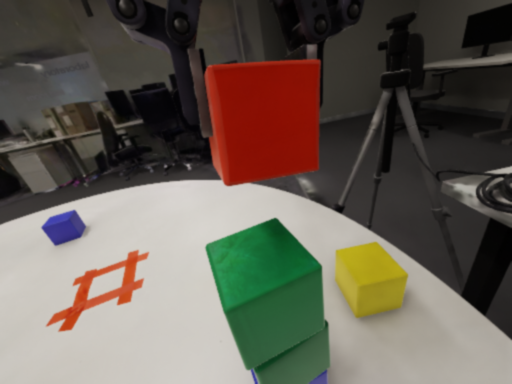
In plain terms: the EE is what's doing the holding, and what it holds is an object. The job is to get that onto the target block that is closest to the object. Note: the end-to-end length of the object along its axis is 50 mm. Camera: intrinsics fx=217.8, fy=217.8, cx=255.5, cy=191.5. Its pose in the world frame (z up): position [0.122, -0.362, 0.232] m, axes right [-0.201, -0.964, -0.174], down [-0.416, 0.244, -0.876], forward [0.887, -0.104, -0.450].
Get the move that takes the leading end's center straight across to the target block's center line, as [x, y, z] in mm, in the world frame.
[-28.6, 14.8, 0.0]

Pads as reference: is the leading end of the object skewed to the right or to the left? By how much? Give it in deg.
0°

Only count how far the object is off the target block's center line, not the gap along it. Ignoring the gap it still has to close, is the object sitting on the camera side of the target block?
No

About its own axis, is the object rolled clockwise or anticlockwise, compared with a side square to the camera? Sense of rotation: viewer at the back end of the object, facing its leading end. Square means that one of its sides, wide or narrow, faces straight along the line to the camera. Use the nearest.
anticlockwise

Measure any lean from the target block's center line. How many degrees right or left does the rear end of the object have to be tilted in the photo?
5° left.

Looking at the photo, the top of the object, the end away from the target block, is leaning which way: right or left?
right

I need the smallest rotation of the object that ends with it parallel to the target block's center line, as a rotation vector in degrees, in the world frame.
[-6, -6, 0]

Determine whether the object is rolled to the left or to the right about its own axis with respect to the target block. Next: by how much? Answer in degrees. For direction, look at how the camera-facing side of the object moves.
left, 4°

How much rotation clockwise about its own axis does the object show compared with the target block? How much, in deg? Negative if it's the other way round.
+4

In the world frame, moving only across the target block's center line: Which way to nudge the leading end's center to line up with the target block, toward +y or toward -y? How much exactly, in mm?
+y, 14.8 mm

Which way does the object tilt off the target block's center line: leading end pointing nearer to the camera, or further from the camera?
nearer

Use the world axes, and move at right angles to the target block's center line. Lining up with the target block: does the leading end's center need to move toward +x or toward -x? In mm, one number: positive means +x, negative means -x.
-28.6
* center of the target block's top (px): (256, 253)
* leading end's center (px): (260, 168)
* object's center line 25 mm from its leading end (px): (256, 124)
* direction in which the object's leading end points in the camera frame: [0.09, 0.93, 0.34]
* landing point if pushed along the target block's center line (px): (269, 218)
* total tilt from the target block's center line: 8°
